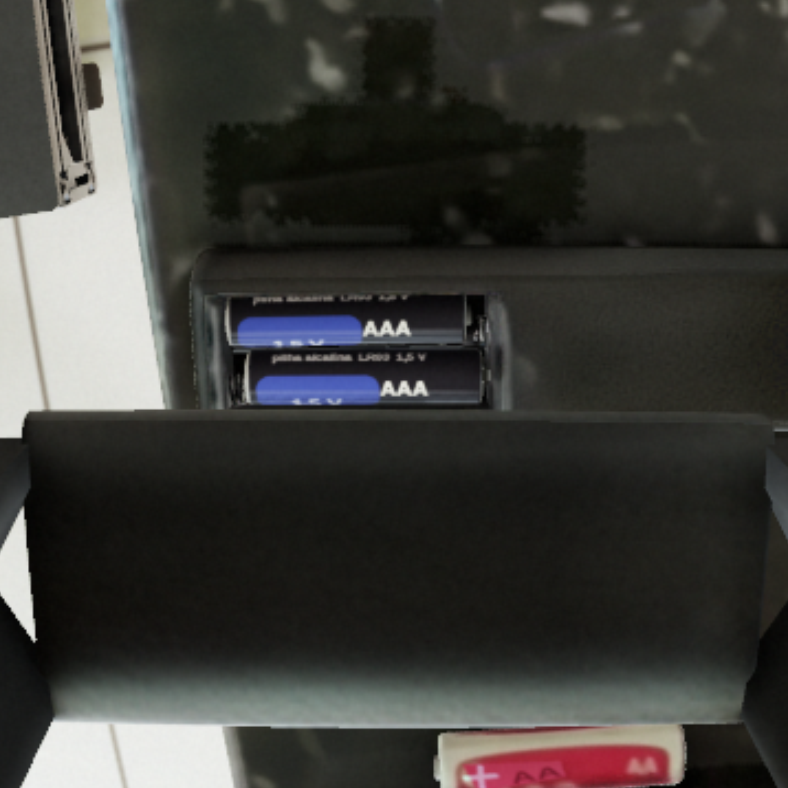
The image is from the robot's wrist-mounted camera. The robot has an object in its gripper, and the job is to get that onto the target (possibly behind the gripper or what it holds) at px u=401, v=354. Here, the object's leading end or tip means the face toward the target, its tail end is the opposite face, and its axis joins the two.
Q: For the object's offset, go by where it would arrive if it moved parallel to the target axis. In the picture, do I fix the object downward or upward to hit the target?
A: Fix it downward in the picture.

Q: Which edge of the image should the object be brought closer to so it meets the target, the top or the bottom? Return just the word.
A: bottom

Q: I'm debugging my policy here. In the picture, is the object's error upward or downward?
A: Upward

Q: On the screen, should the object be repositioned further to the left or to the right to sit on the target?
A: It should be repositioned further to the right.

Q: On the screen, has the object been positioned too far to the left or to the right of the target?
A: It has been positioned too far to the left.

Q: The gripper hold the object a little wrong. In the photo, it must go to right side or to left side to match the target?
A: Right side
